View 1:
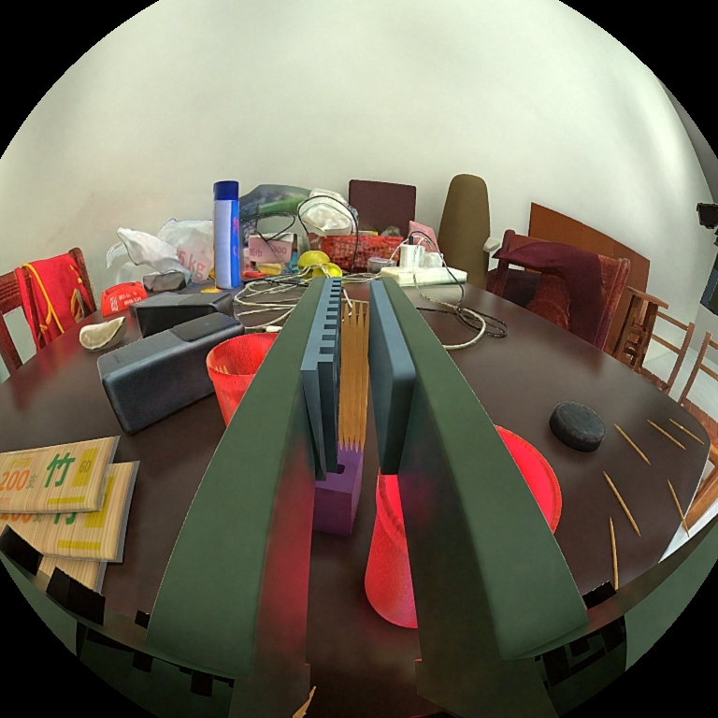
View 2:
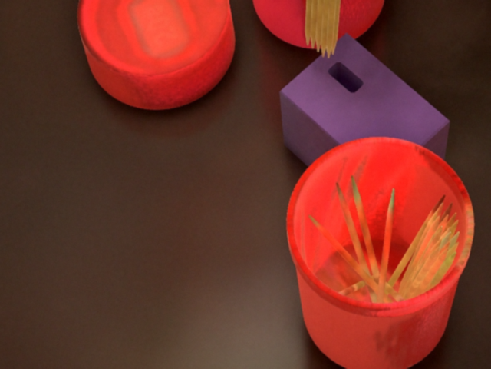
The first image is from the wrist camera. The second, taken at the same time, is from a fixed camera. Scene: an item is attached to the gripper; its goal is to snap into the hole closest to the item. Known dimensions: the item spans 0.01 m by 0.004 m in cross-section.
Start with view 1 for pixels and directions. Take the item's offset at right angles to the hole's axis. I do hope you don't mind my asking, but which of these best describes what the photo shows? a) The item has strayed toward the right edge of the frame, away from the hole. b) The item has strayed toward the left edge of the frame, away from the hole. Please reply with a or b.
a

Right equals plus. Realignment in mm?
-8.6 mm

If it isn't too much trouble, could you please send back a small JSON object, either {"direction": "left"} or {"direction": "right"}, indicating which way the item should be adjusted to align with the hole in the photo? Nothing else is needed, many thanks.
{"direction": "left"}

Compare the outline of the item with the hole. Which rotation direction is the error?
Counterclockwise

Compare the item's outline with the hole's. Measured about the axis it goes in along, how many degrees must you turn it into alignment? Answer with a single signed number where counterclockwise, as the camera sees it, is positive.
-6 degrees

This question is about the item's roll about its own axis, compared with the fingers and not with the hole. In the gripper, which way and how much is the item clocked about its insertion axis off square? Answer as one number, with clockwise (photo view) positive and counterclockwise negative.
6°

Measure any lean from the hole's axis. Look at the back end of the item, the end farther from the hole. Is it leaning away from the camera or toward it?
Toward it

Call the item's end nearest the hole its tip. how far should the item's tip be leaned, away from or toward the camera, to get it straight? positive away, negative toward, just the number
-4°

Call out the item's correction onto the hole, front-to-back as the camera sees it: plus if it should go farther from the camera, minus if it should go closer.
-0.9 mm

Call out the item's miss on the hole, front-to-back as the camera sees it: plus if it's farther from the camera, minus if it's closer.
+0.9 mm

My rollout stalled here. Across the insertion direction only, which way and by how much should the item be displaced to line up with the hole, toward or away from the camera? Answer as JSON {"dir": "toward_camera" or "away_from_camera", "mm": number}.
{"dir": "toward_camera", "mm": 0.9}
